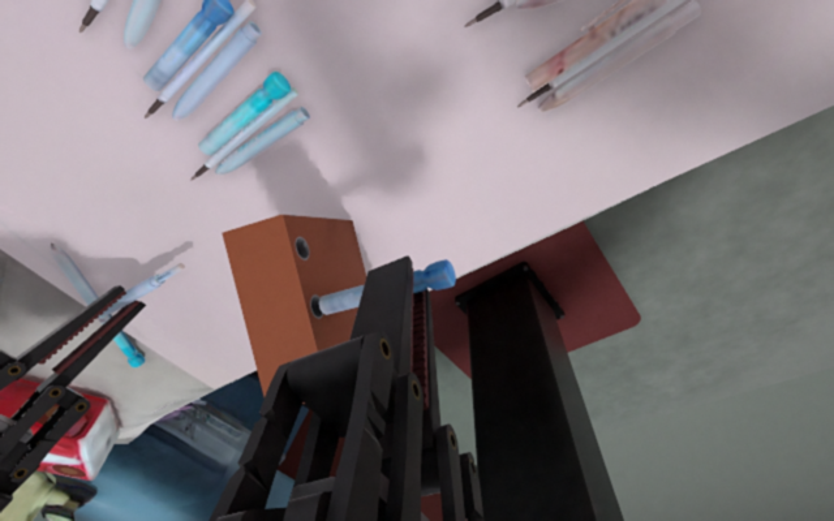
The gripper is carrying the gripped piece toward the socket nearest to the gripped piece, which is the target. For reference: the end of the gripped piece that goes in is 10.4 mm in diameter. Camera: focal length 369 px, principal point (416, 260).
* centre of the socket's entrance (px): (317, 306)
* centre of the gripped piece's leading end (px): (325, 305)
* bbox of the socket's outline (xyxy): [311, 296, 323, 317]
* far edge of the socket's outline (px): (322, 305)
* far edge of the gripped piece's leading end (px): (331, 303)
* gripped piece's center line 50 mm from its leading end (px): (405, 284)
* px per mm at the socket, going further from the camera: 0.9
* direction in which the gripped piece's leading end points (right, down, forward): [-0.89, 0.25, 0.37]
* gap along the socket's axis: 6.4 mm
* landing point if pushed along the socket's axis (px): (315, 307)
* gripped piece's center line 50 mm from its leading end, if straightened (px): (410, 285)

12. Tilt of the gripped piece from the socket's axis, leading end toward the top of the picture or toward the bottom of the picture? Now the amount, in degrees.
down, 1°

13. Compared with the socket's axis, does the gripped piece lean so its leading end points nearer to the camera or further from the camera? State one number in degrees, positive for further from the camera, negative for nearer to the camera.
+8

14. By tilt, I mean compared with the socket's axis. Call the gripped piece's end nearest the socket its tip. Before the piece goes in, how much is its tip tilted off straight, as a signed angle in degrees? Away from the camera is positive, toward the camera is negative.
+8°

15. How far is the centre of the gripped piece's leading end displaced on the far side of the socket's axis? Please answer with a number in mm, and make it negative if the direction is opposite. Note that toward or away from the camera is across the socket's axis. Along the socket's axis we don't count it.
-2.4
